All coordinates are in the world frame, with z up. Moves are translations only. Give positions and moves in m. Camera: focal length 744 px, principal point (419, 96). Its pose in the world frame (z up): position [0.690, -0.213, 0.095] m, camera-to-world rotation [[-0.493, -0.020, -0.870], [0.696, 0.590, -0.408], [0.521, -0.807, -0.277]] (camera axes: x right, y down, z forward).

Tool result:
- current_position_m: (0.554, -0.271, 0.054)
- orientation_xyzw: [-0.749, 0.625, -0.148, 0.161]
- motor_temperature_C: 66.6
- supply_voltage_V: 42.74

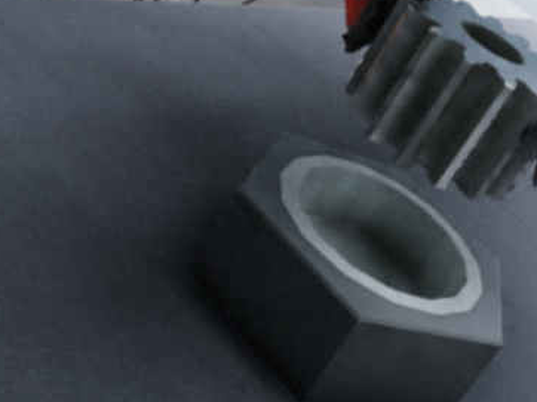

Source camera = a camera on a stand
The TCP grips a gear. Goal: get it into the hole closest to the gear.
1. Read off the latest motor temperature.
66.6 C

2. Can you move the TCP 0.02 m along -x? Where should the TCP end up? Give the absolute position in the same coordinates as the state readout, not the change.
(0.534, -0.271, 0.054)
